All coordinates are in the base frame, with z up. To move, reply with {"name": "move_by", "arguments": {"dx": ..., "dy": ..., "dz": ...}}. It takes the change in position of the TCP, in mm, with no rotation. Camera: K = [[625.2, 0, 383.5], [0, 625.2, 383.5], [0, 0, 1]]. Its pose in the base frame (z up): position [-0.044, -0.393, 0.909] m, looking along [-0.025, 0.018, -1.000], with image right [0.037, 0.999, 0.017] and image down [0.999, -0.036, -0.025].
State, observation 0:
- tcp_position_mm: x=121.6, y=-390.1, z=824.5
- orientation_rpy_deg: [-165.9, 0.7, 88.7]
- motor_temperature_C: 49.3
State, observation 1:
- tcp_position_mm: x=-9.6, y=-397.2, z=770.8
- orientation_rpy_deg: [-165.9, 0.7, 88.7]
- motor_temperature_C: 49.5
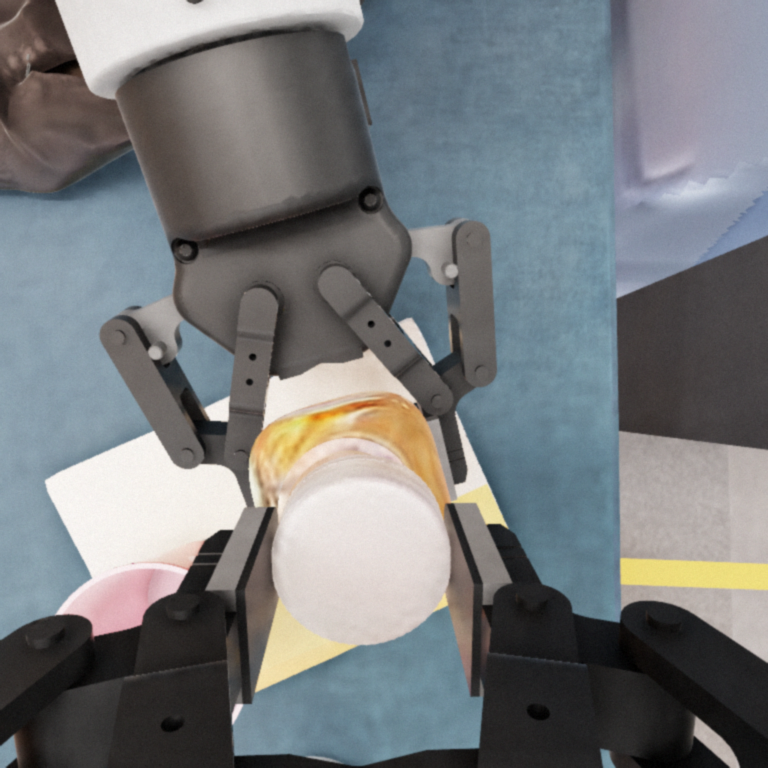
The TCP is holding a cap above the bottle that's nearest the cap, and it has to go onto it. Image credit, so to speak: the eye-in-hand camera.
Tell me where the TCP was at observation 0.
x=121.6, y=-390.1, z=824.5

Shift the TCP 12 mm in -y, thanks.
{"name": "move_by", "arguments": {"dx": 0.0, "dy": -12.0, "dz": 0.0}}

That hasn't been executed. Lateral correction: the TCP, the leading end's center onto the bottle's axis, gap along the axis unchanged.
{"name": "move_by", "arguments": {"dx": -1.8, "dy": -3.7, "dz": 0.0}}
